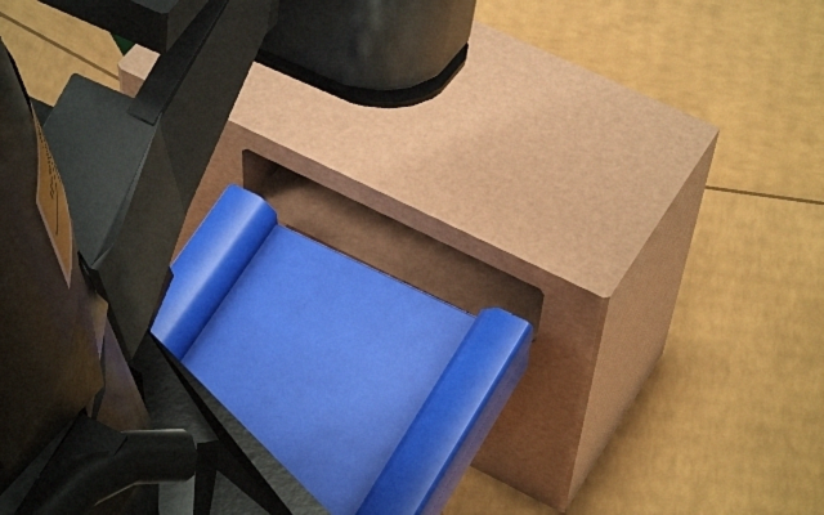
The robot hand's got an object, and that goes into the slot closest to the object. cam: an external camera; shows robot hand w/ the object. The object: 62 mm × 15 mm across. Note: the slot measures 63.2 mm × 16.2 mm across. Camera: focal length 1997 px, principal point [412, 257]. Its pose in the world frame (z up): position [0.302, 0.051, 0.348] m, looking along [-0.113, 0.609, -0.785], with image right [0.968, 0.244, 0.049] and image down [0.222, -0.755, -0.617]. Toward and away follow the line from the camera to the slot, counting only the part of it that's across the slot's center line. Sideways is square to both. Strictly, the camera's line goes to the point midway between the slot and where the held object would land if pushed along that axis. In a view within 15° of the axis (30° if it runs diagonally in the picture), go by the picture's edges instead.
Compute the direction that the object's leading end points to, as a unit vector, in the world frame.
[0.25, 0.96, 0.13]
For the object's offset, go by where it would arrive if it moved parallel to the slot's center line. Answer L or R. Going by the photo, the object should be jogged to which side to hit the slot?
L
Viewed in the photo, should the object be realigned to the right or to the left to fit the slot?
Left
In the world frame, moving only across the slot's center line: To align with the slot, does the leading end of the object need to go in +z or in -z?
-z
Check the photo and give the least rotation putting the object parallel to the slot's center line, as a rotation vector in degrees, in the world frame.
[-7, 2, -1]
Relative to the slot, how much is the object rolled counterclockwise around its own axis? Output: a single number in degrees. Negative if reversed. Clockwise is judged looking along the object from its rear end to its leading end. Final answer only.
0
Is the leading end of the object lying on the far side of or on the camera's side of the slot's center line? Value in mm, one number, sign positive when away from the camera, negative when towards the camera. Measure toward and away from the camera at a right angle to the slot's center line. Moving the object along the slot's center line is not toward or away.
-2
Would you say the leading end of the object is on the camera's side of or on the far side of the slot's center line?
camera's side
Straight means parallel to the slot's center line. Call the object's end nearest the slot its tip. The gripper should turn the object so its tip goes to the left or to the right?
So the tip goes to the right.
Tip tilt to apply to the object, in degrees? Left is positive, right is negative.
-3°
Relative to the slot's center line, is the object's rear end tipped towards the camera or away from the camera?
away
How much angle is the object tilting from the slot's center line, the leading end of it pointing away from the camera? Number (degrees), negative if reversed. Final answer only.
-7
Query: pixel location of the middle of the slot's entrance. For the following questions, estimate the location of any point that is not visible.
[388, 245]
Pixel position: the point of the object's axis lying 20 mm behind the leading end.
[322, 357]
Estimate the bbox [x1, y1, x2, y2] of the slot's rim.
[242, 146, 544, 344]
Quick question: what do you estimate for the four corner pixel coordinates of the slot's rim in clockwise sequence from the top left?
[242, 146], [544, 291], [535, 344], [243, 202]
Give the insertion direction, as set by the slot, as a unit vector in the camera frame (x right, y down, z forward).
[0.50, -0.67, 0.56]
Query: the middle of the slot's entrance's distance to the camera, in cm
36.6 cm
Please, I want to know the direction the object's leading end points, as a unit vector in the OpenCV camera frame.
[0.48, -0.75, 0.45]
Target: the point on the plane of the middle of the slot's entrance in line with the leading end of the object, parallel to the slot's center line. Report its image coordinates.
[399, 244]
